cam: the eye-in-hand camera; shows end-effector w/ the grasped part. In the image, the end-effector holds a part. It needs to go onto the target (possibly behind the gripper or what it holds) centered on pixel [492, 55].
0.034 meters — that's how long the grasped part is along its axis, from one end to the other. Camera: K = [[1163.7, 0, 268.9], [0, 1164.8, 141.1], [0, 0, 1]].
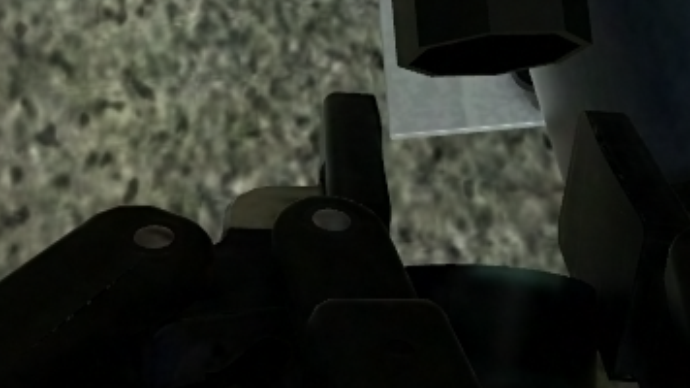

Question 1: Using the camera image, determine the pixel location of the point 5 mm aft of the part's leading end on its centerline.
(475, 326)

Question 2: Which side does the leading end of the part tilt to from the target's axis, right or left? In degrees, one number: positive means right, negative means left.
6

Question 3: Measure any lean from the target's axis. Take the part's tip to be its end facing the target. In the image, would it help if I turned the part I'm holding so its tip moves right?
No

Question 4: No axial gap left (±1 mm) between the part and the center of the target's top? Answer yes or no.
No

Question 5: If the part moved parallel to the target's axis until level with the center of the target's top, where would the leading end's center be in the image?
(454, 63)

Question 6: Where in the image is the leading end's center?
(476, 288)

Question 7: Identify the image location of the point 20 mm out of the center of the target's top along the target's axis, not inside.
(507, 202)

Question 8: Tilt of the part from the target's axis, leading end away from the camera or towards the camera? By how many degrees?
Away, 9 degrees

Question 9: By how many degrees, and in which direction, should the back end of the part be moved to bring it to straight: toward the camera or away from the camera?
9°, away from the camera

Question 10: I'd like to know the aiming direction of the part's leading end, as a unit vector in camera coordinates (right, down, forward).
[0.08, -0.95, 0.30]

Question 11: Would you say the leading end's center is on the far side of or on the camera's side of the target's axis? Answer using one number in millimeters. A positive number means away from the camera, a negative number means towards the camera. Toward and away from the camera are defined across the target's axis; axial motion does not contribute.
2.0

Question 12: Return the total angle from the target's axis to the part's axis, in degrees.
11 degrees

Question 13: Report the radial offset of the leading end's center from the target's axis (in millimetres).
5.5 mm
